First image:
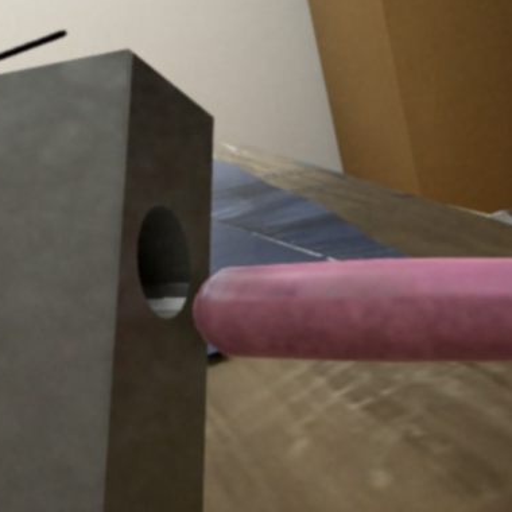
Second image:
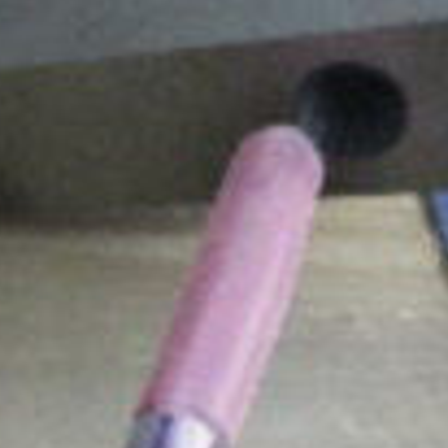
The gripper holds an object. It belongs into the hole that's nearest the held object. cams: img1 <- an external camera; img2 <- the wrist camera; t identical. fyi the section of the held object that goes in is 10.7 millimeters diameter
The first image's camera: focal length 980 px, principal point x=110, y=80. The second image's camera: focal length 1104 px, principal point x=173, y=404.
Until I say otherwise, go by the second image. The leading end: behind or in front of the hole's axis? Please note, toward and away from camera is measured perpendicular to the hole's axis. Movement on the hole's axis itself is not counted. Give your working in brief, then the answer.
The second image: leading end at x=286, y=144, hole at x=349, y=112
The first image: leading end at x=200, y=312, hole at x=164, y=261
Let g be the gap along the axis, d the offset away from the second image's camera, and s the offset to the right in the second image
s ≈ -6.0 mm
In the second image it looks 5.3 mm out along the axis: 0.62 g + 0.78 d + 0.03 s = 5.3
In the first image it looks 3.9 mm out along the axis: 0.88 g + 0.35 d + 0.31 s = 3.9
Solving: g = 5.5 mm, d = 2.7 mm
Final answer: Behind
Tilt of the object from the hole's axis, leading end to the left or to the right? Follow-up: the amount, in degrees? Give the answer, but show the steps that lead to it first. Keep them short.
Leading end at x=286, y=144
30 mm back along its center line: x=217, y=331
If it were straight, that would be at x=224, y=329
The difference has a component of 6.0 px to the left
At about 9.66 px/mm, that's 6.0 / 9.66 = 0.6 mm
Its rear end leans asin(0.6 / 30) = 1° that way, so its leading end points to the right
Final answer: Right, 1 degree
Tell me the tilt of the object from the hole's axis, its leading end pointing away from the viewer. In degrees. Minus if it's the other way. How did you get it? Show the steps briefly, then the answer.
If it were straight, the object would be seen about 41° from end-on
It's seen about 42° from end-on
Its rear end leans 42 - 41 = 1° away from the viewer, so its leading end points toward the viewer
Final answer: -1
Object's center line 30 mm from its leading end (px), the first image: x=457, y=310
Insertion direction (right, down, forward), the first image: [-0.86, 0.15, 0.49]
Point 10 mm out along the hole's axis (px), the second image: x=333, y=166
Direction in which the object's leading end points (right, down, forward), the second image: [0.29, -0.78, 0.55]
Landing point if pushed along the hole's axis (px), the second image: x=296, y=115
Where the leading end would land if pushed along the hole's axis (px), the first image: x=161, y=313
